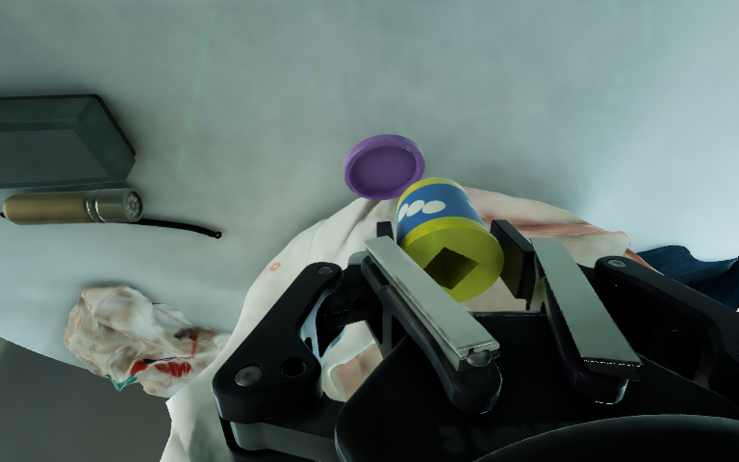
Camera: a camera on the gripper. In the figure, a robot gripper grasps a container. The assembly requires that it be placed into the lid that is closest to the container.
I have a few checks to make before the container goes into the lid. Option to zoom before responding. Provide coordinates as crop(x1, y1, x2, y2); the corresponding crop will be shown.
crop(280, 40, 550, 310)
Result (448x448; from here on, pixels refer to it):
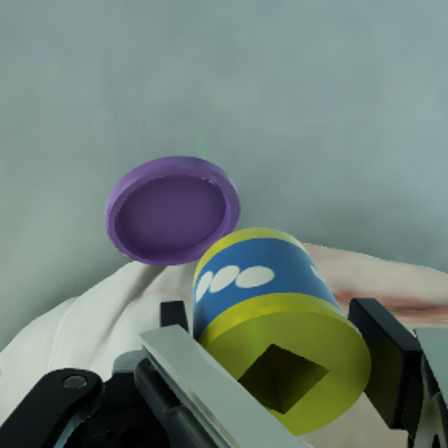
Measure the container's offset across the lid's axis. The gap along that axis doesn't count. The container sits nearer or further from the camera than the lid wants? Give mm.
Nearer, 4 mm.
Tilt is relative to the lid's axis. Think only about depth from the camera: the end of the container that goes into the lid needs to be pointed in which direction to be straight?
Toward the camera
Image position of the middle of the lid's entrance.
(173, 221)
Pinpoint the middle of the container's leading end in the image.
(251, 276)
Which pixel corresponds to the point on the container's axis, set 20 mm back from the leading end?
(261, 314)
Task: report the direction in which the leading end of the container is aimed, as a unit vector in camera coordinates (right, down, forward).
[-0.01, -0.62, 0.78]
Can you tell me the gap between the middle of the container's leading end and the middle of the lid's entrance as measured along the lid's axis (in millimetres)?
38
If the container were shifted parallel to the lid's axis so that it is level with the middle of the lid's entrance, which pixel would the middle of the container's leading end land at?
(231, 199)
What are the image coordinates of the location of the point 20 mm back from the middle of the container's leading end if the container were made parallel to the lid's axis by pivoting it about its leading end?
(263, 325)
